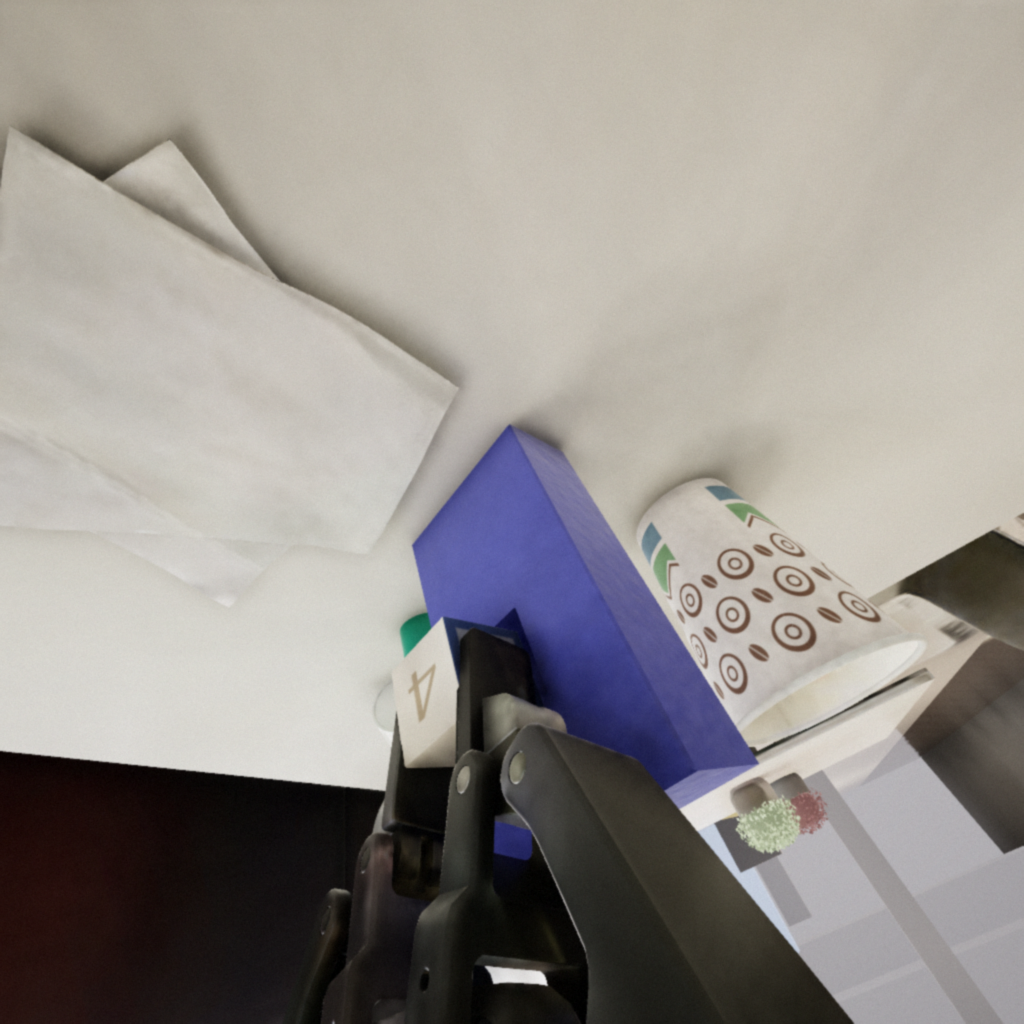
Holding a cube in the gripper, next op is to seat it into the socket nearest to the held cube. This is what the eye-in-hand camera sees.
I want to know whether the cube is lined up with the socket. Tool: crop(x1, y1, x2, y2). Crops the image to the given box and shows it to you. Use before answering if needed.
crop(330, 600, 670, 940)
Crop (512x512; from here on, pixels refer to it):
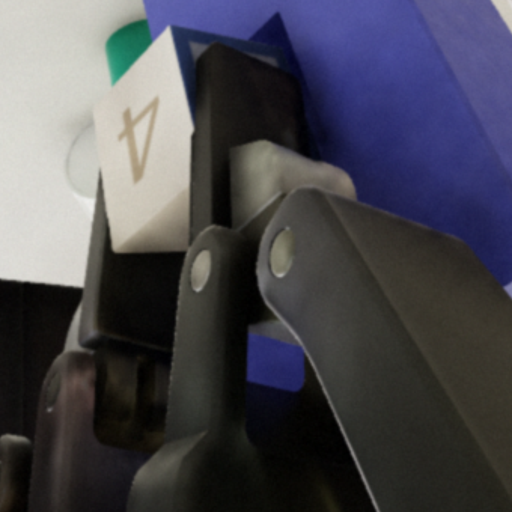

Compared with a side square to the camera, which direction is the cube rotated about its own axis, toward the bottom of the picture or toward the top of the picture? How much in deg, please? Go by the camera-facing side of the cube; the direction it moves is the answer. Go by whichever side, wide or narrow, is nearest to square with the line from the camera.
up, 33°

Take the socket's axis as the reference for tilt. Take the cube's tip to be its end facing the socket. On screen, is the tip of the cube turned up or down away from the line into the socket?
down

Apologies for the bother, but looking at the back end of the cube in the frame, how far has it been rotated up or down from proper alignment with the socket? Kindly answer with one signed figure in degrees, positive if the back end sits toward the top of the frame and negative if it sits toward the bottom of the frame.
+2°

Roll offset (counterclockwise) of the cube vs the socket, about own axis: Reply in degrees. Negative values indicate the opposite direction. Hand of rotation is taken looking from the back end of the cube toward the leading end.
1

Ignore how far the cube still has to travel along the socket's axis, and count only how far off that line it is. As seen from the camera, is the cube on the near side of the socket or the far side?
near

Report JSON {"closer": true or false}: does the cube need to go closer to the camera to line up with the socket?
{"closer": false}

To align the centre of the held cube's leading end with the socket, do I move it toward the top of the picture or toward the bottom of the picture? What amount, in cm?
up, 0.71 cm

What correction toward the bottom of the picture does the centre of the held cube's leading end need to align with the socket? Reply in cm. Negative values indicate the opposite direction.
-0.71

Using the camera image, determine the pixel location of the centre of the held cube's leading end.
[261, 146]

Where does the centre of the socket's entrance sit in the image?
[257, 111]

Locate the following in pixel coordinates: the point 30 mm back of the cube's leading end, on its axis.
[141, 135]

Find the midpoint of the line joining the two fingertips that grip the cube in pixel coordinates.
[198, 113]

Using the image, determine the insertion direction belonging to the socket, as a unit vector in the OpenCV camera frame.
[0.73, 0.28, 0.62]

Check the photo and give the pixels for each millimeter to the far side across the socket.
3.0

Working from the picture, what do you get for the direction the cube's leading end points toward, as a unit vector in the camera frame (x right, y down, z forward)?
[0.74, 0.30, 0.60]

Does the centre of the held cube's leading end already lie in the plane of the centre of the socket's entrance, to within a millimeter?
yes

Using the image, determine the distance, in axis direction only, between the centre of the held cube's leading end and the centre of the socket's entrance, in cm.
0.09 cm

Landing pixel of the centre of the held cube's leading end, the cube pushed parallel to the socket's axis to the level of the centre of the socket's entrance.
[264, 146]

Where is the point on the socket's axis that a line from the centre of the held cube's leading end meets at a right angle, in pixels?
[254, 110]

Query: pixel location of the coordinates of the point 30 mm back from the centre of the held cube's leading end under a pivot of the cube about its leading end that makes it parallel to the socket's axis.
[141, 140]
